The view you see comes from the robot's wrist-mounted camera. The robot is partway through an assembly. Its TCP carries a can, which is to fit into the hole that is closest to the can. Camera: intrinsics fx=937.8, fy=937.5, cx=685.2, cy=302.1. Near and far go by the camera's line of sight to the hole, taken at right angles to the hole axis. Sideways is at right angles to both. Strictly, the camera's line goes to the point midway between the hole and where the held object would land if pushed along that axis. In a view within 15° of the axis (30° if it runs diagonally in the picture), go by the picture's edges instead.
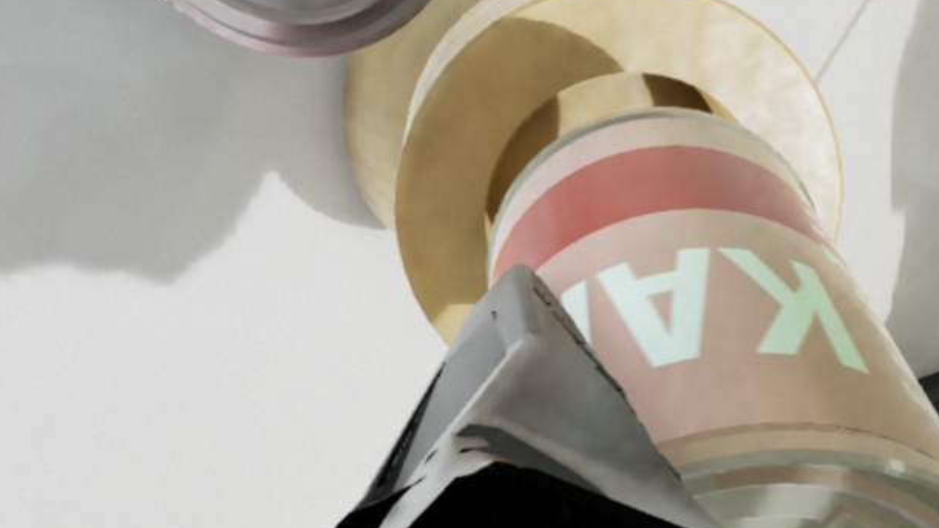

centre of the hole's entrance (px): (631, 218)
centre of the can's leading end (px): (656, 267)
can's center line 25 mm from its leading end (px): (675, 350)
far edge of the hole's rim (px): (695, 327)
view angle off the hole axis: 20°
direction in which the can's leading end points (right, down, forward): [-0.13, -0.49, 0.86]
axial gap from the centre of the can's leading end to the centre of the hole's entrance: 33 mm
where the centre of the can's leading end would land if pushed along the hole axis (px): (622, 208)

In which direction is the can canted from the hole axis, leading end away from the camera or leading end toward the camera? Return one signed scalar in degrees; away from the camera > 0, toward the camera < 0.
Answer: -3

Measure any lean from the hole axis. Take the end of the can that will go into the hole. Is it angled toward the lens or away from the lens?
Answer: Toward the lens

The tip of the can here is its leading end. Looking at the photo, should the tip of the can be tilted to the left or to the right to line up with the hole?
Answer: To the left.

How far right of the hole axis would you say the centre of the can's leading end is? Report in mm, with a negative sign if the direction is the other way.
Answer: -1

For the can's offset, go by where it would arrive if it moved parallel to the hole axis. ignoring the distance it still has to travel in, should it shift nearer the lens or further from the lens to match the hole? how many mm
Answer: further from the lens, 2 mm
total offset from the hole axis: 3 mm
